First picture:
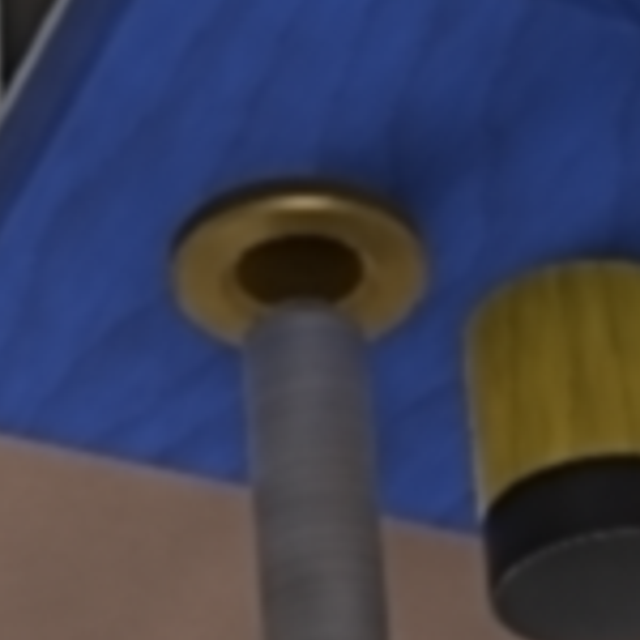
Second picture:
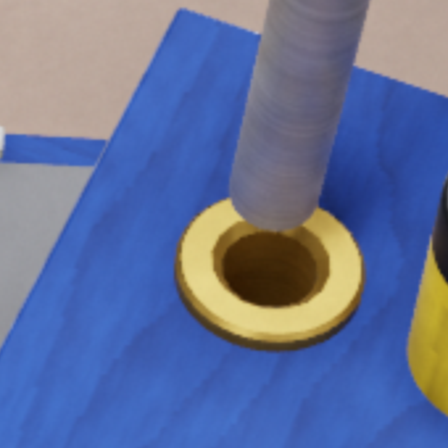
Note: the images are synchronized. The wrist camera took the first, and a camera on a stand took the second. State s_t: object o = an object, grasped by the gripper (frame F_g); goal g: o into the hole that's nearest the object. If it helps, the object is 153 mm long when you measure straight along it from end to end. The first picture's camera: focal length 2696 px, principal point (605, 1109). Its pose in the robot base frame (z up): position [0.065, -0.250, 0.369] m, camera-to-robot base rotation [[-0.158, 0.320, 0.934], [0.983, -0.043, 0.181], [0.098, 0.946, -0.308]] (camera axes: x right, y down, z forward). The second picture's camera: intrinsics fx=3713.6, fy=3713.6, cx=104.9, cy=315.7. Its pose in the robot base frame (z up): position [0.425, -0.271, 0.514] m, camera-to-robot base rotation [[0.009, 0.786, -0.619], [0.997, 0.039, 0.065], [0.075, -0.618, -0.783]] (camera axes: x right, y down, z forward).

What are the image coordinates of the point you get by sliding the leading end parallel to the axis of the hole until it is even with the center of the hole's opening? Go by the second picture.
(265, 235)

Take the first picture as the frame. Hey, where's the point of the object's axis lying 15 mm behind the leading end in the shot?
(318, 532)

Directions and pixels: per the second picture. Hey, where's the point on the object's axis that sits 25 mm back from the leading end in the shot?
(309, 40)

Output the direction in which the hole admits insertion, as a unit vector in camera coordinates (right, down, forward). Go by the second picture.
[-0.08, 0.62, 0.78]

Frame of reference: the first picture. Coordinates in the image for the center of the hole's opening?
(300, 284)

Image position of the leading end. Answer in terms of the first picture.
(301, 314)

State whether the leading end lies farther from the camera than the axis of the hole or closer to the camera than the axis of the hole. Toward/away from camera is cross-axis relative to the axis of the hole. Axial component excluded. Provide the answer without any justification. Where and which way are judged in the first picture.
closer

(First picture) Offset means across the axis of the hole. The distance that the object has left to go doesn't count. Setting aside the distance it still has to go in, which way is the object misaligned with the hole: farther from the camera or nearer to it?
Nearer

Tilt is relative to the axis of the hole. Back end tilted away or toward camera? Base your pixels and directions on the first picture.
away

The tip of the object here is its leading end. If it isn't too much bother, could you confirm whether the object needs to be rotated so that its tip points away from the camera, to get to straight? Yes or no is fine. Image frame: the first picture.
Yes

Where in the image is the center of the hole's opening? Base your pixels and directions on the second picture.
(271, 262)

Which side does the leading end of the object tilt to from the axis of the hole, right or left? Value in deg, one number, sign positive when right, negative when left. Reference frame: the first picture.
-0.1

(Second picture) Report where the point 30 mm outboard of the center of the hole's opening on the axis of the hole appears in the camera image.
(311, 32)

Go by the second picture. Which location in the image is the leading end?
(271, 203)

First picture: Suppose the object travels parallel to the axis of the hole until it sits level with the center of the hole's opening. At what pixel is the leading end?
(297, 255)
